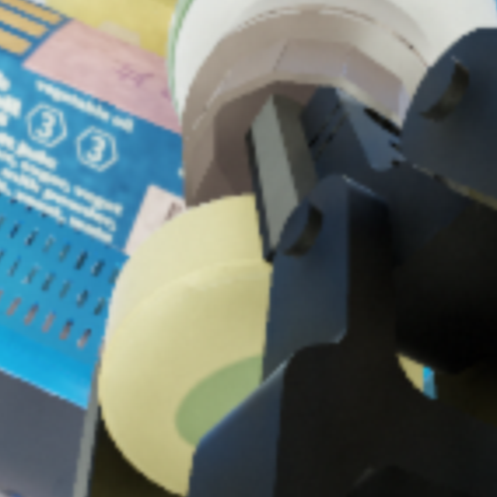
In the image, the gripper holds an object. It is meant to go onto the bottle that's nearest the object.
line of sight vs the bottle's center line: 28.5°
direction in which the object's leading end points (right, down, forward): [-0.06, -0.50, 0.86]
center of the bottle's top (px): (300, 187)
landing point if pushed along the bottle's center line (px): (267, 277)
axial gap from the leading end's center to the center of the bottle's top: 10.7 mm
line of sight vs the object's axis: 35.7°
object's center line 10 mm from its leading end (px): (259, 364)
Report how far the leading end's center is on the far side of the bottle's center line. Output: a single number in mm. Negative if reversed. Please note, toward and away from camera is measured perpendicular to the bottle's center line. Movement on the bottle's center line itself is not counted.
+16.1
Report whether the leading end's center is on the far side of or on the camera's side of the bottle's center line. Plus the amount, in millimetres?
far side, 16.1 mm
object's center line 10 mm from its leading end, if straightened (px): (242, 365)
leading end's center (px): (255, 319)
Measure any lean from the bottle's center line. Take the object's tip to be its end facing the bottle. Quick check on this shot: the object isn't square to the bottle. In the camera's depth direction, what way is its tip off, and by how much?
Away from the camera, 4.3°
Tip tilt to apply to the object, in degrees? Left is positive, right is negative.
-12.5°
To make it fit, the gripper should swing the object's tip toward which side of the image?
Right
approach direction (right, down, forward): [0.17, -0.52, 0.84]
